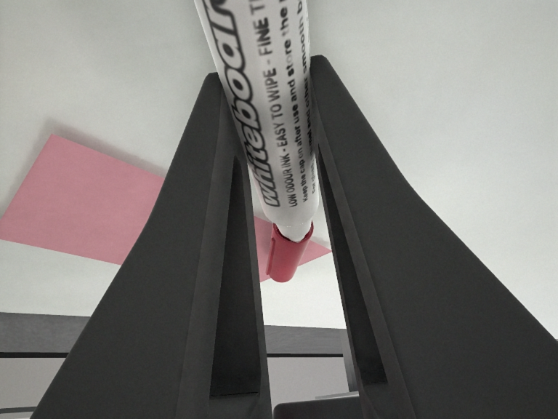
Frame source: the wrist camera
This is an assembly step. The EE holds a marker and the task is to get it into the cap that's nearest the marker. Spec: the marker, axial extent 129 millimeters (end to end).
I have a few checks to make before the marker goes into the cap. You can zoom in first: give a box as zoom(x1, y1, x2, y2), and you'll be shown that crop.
zoom(230, 180, 390, 340)
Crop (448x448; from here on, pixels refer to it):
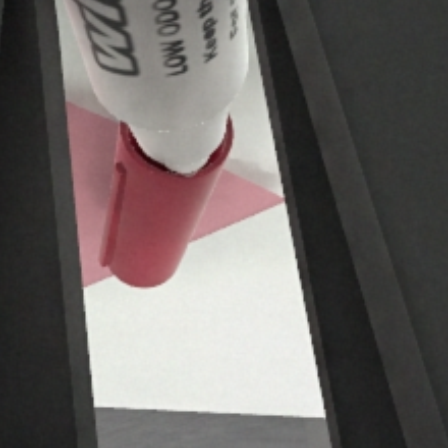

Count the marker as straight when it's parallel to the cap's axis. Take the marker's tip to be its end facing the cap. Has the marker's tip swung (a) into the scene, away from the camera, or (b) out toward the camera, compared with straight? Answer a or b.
a

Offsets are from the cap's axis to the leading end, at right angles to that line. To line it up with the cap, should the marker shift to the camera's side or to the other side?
the other side

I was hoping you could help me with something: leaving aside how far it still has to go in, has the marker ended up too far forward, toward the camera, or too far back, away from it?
forward

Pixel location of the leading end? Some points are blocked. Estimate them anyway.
[189, 173]

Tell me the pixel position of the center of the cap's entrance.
[177, 126]

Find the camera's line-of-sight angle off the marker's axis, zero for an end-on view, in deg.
27 degrees

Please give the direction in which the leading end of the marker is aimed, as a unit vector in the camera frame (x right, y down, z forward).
[0.13, 0.53, 0.83]

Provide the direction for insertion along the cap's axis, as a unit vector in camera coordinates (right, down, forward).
[-0.10, 0.54, 0.84]

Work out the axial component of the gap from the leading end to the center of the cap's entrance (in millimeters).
4 mm

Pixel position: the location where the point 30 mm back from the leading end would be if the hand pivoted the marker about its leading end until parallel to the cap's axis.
[236, 35]

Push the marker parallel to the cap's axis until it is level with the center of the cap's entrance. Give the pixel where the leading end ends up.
[184, 189]
